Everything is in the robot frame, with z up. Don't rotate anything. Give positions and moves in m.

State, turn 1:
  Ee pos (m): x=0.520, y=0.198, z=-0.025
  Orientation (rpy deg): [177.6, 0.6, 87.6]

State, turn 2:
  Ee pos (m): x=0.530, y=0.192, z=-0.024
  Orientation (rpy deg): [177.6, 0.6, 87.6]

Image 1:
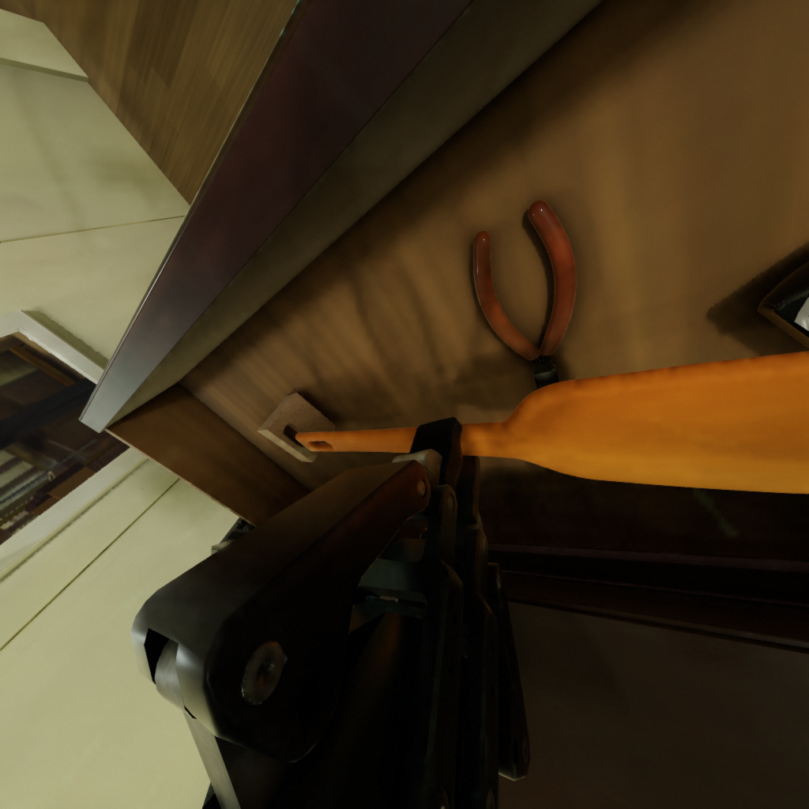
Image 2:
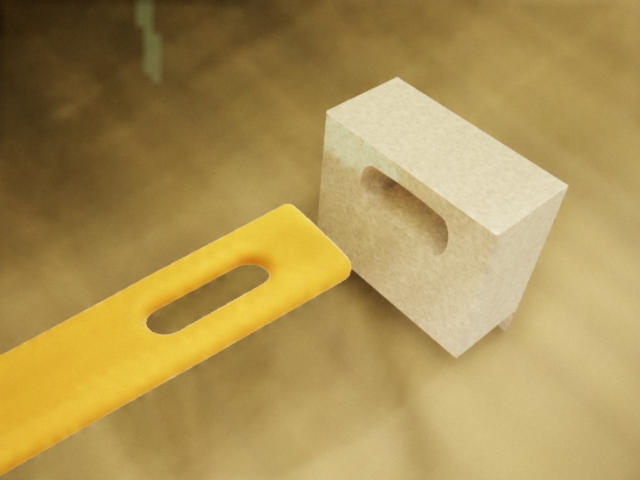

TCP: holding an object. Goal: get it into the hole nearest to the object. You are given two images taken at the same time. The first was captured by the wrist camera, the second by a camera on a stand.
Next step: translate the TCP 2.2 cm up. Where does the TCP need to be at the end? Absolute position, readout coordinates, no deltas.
x=0.530, y=0.192, z=-0.002
